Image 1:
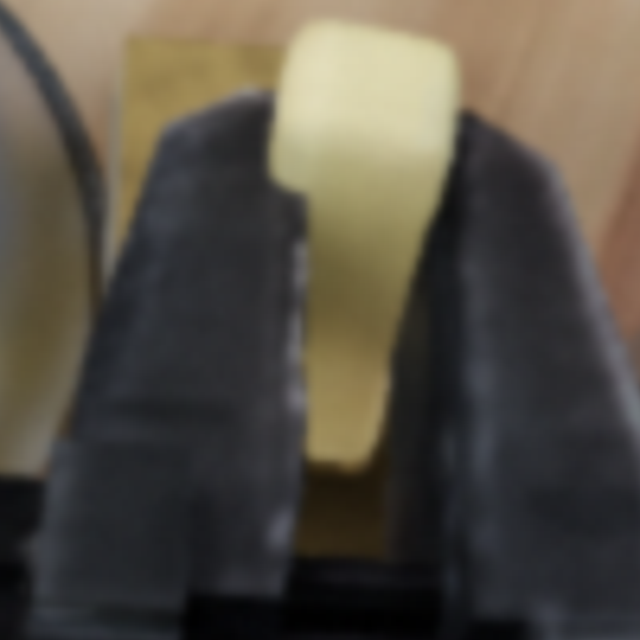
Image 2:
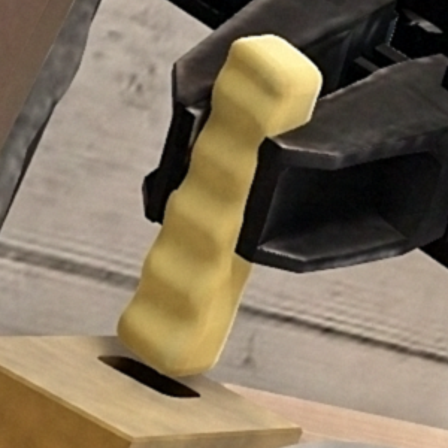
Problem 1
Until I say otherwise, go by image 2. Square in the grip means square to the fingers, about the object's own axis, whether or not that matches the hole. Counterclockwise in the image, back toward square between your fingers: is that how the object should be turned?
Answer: Yes
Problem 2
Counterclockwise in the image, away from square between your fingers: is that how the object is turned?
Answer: No
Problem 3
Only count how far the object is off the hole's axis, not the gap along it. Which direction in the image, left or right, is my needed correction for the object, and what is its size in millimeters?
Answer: Left, 0.6 mm
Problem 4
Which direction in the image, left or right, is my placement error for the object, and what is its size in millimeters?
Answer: Right, 0.6 mm
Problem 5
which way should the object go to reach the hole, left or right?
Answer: left
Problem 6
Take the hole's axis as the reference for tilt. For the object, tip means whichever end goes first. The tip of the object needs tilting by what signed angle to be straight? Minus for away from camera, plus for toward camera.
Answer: +16°
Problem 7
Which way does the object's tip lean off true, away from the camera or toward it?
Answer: Away
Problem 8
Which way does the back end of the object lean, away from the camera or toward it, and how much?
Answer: Toward the camera, 16 degrees.
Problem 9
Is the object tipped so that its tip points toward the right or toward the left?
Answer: Its tip points toward the right.
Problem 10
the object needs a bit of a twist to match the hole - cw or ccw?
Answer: ccw
